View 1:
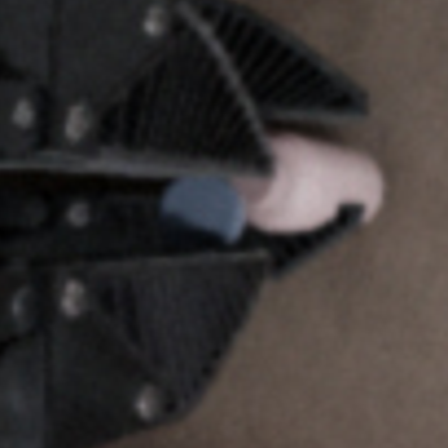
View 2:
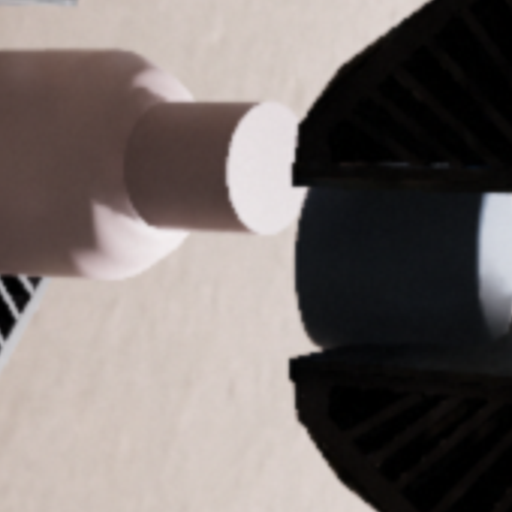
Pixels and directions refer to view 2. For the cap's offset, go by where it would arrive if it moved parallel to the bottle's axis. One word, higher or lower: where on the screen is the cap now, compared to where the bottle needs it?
lower

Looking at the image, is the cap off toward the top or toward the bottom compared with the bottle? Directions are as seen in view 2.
It's off toward the bottom of the image.

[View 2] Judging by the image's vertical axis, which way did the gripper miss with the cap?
Down

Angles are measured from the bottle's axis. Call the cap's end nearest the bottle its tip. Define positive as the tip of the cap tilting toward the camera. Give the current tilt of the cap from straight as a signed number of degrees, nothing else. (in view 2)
17

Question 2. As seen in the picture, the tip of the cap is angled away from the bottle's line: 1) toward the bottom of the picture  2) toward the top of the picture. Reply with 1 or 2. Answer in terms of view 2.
1

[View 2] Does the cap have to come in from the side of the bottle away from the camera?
No

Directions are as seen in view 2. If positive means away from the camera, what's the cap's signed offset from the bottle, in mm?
-4 mm

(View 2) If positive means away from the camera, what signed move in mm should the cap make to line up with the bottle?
+4 mm
